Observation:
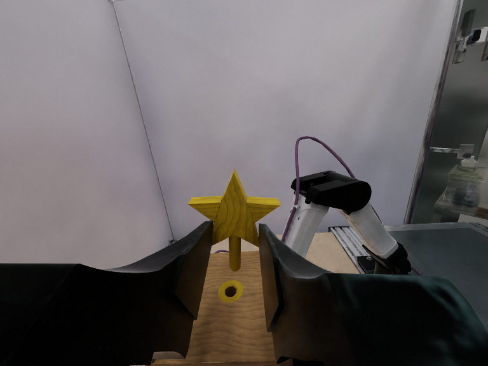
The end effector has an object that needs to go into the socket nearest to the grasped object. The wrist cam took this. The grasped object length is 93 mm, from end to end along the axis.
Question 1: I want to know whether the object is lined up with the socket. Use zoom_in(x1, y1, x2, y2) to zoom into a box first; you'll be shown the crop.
zoom_in(180, 200, 280, 300)
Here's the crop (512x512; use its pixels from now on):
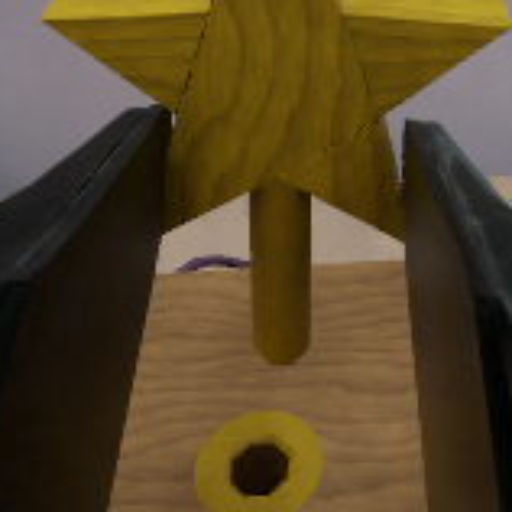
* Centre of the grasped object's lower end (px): (282, 348)
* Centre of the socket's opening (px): (258, 464)
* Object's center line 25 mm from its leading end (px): (280, 235)
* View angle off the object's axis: 42.6°
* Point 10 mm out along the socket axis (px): (252, 423)
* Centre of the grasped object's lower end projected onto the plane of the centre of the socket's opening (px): (297, 460)
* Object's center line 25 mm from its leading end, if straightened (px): (265, 229)
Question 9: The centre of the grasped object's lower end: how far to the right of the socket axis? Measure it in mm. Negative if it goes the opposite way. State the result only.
7.2
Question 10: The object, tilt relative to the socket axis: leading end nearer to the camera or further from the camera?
Further
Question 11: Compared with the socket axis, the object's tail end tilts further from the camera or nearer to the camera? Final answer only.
Nearer
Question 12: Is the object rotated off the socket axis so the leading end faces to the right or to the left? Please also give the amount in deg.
5.3° left
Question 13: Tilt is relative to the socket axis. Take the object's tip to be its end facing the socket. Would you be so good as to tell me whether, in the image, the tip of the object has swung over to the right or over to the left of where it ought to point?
It has swung 5.3° over to the left.
